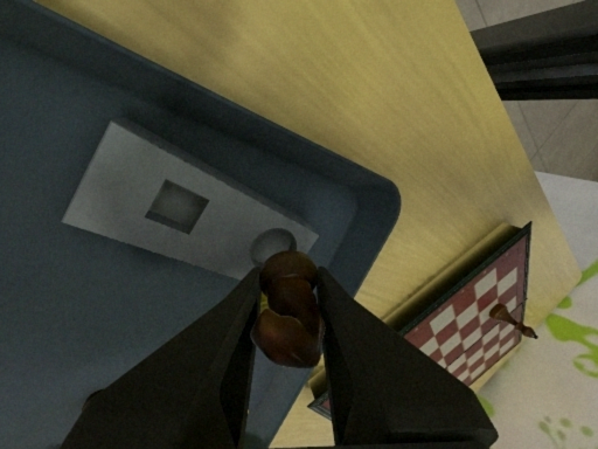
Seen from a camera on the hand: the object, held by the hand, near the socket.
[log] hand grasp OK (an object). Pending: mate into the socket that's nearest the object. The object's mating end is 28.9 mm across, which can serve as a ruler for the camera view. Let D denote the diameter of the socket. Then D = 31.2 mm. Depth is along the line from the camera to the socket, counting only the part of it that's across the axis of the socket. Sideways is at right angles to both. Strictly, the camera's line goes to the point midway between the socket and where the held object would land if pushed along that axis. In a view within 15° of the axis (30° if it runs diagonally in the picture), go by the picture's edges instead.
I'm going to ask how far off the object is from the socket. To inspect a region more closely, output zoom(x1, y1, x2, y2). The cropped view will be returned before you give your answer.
zoom(150, 170, 420, 440)
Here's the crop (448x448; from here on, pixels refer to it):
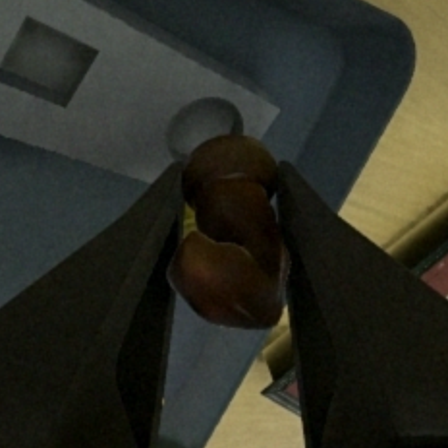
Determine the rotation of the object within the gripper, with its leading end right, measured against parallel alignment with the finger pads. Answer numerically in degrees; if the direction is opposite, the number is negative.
-8
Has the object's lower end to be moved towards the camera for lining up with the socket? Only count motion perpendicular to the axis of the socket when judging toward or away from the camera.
no
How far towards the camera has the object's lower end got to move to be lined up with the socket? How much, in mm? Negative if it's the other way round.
-8
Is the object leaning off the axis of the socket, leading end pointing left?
no
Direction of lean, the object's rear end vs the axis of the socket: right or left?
left
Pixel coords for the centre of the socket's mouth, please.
(205, 134)
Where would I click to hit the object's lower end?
(228, 170)
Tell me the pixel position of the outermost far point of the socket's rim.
(221, 161)
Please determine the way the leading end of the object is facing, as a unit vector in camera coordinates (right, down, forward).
[-0.16, -0.50, 0.85]
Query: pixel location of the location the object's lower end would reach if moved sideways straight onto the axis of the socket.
(236, 188)
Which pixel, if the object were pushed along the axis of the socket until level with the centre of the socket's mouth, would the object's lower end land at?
(198, 117)
